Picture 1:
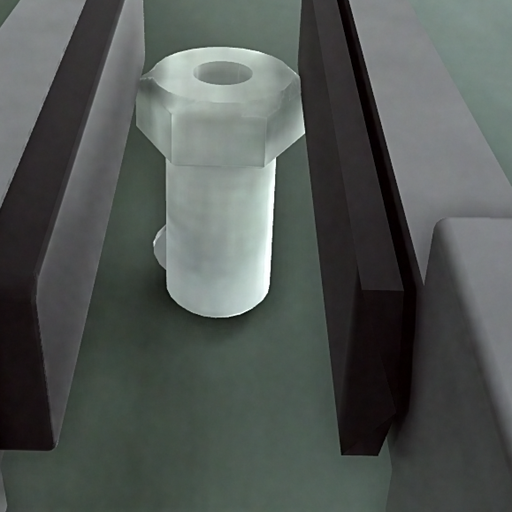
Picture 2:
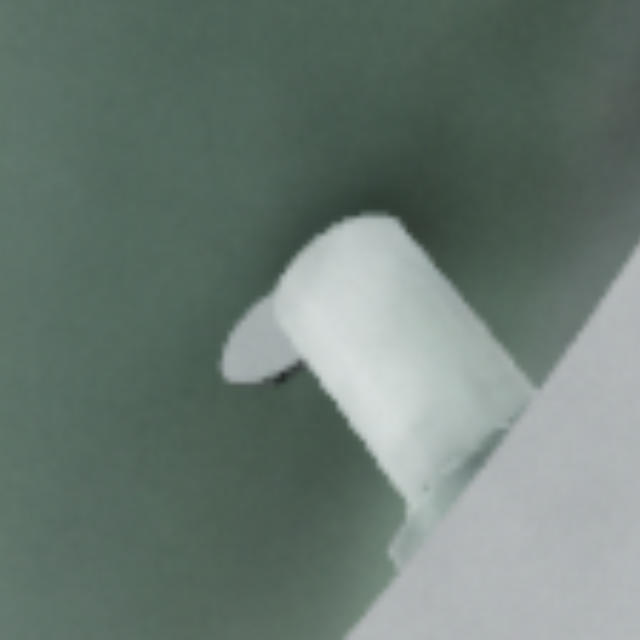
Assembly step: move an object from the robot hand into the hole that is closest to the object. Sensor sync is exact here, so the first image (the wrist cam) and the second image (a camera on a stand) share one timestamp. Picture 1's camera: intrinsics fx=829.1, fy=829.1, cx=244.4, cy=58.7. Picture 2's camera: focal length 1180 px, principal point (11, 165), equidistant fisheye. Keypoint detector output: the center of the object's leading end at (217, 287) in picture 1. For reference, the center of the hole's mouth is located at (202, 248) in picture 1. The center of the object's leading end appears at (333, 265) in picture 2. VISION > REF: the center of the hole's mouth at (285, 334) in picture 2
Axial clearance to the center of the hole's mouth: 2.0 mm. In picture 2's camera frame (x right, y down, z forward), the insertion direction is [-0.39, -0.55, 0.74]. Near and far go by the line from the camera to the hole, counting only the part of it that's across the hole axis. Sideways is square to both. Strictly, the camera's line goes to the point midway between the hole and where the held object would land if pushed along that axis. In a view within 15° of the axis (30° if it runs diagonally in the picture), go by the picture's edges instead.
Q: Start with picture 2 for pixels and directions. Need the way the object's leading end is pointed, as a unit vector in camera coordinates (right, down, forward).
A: [-0.41, -0.66, 0.63]
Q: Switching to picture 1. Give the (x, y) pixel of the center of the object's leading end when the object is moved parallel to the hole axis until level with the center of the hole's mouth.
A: (216, 300)
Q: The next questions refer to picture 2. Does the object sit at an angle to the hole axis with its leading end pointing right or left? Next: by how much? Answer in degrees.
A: 4.1 deg right
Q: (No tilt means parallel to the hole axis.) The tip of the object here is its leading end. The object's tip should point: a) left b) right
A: a
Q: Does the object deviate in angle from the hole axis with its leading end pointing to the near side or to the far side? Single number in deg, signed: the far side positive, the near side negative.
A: -7.8
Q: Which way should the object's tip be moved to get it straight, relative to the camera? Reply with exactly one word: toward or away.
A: away
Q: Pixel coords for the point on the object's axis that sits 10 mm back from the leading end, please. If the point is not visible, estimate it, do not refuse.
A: (414, 370)
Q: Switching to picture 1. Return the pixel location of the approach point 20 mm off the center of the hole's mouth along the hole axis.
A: (219, 104)
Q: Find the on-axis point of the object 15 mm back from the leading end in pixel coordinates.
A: (220, 164)
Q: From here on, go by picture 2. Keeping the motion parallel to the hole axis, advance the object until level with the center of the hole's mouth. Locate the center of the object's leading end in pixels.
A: (318, 249)
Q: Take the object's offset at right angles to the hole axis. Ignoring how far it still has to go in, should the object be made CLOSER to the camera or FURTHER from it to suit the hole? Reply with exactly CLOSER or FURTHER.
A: FURTHER
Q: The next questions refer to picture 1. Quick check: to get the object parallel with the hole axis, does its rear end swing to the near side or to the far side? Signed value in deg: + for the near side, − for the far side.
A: 7.2
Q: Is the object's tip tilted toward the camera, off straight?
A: Yes.
